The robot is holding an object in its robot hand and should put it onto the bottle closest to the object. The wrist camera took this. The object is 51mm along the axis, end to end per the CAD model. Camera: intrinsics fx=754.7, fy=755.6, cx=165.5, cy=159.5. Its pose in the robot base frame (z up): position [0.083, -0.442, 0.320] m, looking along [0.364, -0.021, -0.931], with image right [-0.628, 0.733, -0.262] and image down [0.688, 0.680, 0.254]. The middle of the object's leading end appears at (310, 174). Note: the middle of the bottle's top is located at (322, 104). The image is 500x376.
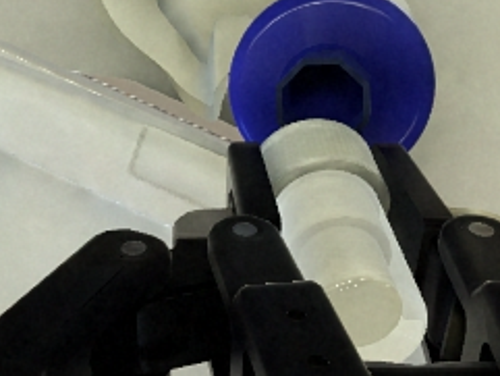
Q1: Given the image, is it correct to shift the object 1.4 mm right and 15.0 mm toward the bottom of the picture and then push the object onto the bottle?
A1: No. That move goes the wrong way. Swing the object's back end 15° left and 14° toward the top of the picture, pivoting on its leading end. Move the object 1.4 mm right and 15.0 mm toward the top of the picture. Then push it straight on.
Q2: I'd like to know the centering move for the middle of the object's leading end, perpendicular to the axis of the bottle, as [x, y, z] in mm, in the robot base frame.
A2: [-12.2, -8.7, 0.0]
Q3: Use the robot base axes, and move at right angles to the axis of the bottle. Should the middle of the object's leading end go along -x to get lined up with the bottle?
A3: yes
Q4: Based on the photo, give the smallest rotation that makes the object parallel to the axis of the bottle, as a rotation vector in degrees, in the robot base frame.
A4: [20, -1, 0]
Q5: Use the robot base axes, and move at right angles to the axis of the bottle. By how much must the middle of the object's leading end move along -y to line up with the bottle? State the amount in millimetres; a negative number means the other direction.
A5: 8.7
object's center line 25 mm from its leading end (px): (332, 239)
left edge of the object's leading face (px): (248, 177)
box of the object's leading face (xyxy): [249, 118, 373, 225]
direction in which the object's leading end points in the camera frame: [0.00, -0.49, 0.87]
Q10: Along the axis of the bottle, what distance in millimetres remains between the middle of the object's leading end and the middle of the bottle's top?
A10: Unclear when looking along the axis: probably 0 to 9 mm. A look from the side would settle it.
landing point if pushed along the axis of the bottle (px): (312, 168)
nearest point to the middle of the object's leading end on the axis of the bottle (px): (320, 108)
